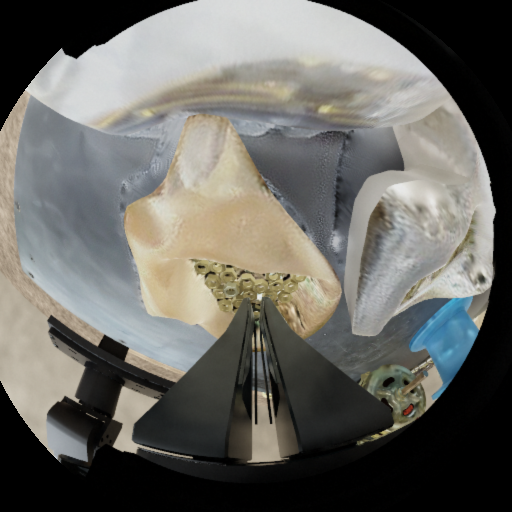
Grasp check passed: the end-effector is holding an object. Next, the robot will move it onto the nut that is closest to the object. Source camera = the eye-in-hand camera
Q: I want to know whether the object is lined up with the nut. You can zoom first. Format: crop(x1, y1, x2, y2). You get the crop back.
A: crop(210, 260, 310, 360)
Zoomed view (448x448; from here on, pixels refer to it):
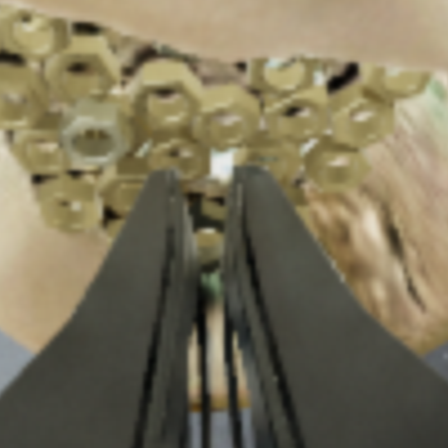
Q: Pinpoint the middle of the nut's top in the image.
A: [181, 164]
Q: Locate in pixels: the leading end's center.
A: [204, 229]
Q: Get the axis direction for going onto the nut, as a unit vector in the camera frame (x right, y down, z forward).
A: [-0.03, -0.56, 0.83]
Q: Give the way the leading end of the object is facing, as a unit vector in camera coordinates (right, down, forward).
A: [-0.03, -0.28, 0.96]
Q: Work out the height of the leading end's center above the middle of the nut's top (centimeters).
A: 1.09 cm
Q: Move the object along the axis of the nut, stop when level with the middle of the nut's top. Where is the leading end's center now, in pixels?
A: [201, 164]
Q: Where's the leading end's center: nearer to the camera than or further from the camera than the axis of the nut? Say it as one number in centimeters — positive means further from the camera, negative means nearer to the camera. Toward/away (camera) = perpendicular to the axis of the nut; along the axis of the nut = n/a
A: +0.02
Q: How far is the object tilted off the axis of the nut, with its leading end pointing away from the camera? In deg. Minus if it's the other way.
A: +17.8
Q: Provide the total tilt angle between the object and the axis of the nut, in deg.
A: 17.8 degrees
